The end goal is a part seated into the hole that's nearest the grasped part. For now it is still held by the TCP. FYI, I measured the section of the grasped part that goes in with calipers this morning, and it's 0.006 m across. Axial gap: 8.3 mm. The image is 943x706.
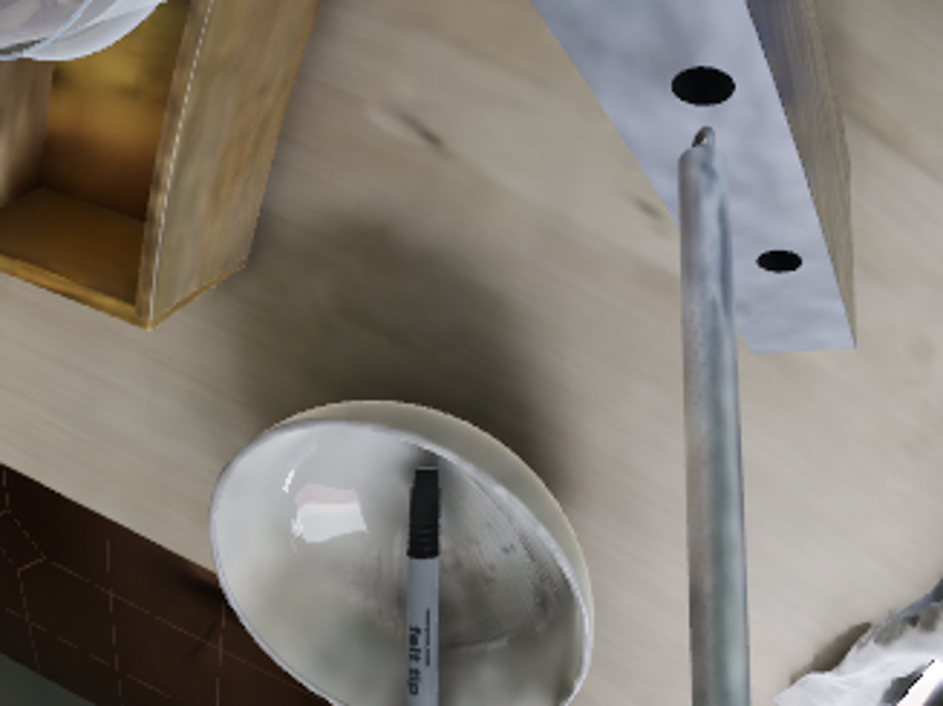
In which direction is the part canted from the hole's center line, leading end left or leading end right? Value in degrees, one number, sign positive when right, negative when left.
-3
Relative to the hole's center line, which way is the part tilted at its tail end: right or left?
right
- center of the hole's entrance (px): (703, 86)
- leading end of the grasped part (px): (701, 130)
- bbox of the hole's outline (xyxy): [671, 66, 735, 105]
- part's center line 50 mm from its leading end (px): (715, 497)
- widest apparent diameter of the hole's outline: 64 px
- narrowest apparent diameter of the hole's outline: 39 px
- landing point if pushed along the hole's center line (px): (703, 86)
